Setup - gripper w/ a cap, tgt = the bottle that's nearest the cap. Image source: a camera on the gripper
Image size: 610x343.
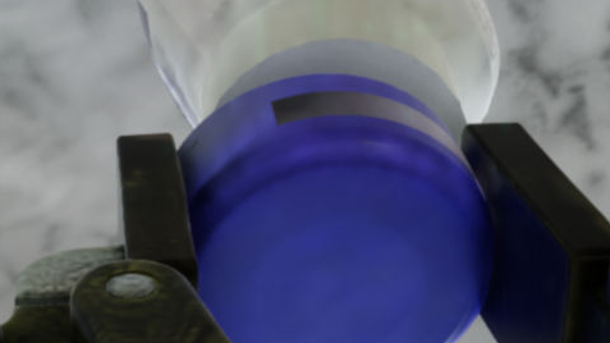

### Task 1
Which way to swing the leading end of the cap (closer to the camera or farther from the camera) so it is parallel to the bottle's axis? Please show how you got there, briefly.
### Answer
If it were straight, the cap would be seen about 32° from end-on
It's seen about 35° from end-on
Its back end leans 35 - 32 = 3° farther from the camera, so its leading end points closer to the camera
Answer: farther

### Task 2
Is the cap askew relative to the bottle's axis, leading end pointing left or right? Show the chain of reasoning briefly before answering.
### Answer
Leading end at (311, 203)
10 mm back along its center line: (324, 248)
If it were straight, that would be at (316, 246)
The difference has a component of 8.3 px right
At about 8.16 px/mm, that's 8.3 / 8.16 = 1.0 mm
Its back end leans asin(1.0 / 10) = 6° that way, so its leading end points left
Answer: left
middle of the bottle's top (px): (335, 157)
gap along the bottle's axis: 10.3 mm
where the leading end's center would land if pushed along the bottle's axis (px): (306, 164)
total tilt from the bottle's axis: 6 degrees
